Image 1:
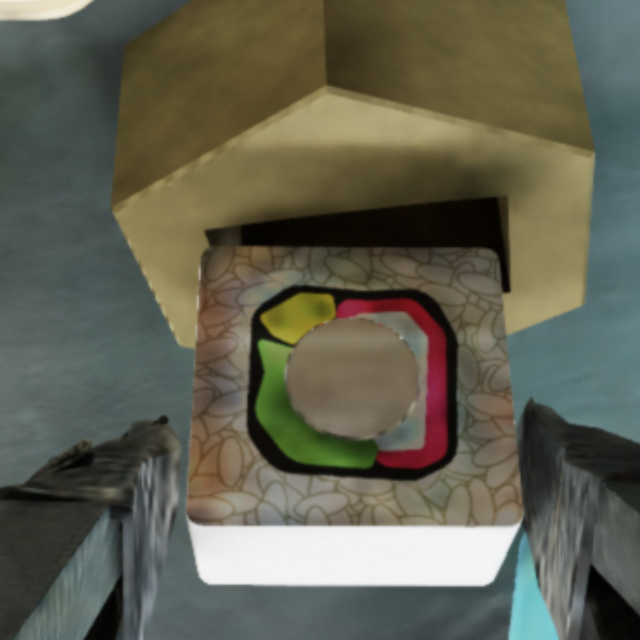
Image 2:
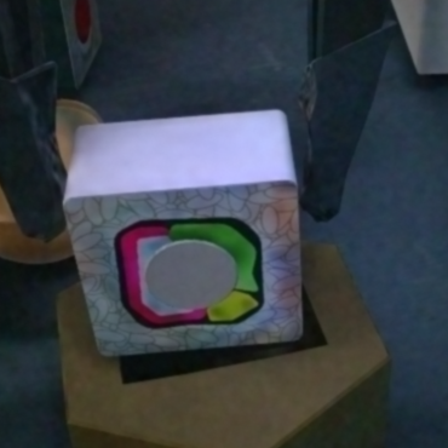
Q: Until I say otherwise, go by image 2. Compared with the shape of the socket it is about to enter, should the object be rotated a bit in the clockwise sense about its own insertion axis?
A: No
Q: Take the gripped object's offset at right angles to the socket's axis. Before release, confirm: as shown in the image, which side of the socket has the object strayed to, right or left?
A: Left
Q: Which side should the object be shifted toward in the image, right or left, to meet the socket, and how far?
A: Right, 3 mm
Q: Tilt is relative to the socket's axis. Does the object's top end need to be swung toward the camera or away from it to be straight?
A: The top end needs to be swung away from the camera.
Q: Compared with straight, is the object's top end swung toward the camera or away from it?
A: The top end is swung toward the camera.
